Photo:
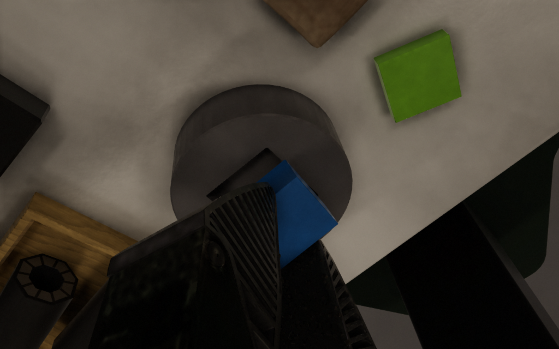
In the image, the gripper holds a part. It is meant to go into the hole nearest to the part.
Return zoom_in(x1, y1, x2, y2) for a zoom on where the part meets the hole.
zoom_in(170, 110, 390, 330)
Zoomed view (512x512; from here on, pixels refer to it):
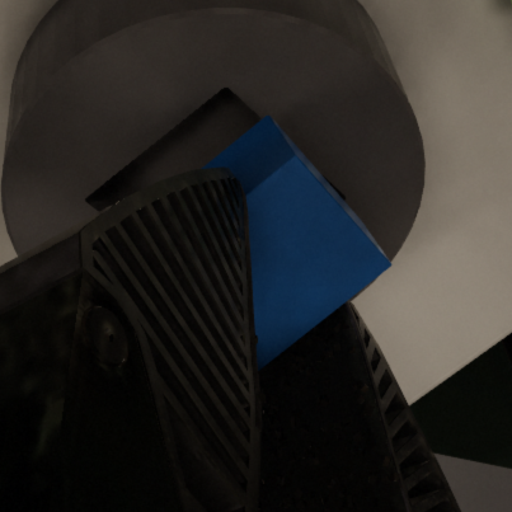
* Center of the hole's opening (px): [217, 199]
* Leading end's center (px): [249, 222]
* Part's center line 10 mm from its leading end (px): [270, 261]
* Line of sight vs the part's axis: 36°
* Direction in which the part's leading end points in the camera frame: [-0.28, -0.46, 0.84]
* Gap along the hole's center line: 6.8 mm
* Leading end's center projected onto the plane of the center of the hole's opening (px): [244, 193]

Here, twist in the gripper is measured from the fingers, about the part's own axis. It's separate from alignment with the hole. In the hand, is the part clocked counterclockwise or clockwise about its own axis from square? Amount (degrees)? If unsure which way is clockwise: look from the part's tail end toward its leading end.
Counterclockwise, 1°

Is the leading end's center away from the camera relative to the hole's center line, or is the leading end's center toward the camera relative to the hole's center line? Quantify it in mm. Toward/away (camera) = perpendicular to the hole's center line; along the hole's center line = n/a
Toward, 0.1 mm

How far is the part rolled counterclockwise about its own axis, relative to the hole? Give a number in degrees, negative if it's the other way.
-5

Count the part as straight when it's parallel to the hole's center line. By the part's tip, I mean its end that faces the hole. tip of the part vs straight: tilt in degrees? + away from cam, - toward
+5°

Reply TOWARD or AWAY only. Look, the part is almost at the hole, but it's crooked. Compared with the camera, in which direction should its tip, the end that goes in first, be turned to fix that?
TOWARD

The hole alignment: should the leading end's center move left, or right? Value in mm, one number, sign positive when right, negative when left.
-3.9

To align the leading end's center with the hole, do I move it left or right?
Left

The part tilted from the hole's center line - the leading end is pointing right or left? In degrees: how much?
Left, 10°

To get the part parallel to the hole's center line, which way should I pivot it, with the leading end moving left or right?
Right
